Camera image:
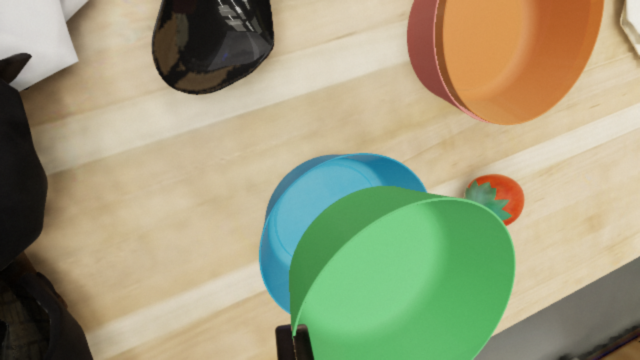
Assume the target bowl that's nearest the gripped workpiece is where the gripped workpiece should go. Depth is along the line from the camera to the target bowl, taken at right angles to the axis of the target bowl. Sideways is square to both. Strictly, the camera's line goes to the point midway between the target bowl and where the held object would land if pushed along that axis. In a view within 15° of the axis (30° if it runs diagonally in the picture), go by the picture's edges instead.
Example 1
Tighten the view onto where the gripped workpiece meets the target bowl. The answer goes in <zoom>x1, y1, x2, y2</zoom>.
<zoom>170, 60, 470, 360</zoom>
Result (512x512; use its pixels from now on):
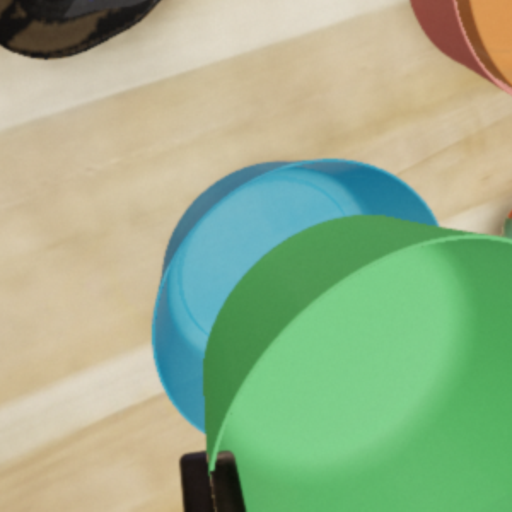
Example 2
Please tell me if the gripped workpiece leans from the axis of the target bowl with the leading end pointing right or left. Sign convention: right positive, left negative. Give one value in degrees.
-0.3
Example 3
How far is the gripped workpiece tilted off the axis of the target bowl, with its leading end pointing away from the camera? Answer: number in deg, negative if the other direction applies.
-3.2
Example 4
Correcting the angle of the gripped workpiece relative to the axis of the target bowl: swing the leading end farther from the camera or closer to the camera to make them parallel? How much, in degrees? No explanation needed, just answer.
3.2 degrees farther
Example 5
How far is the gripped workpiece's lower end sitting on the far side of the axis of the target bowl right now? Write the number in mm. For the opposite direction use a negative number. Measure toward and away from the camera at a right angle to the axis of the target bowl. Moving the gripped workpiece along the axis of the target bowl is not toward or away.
+1.0
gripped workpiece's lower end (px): [336, 344]
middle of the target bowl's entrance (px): [312, 315]
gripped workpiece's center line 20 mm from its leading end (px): [366, 378]
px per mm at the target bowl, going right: 2.7
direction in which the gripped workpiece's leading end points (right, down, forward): [-0.35, -0.33, 0.88]
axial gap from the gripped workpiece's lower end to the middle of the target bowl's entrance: 19.8 mm
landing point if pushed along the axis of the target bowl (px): [313, 317]
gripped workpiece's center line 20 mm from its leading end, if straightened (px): [365, 377]
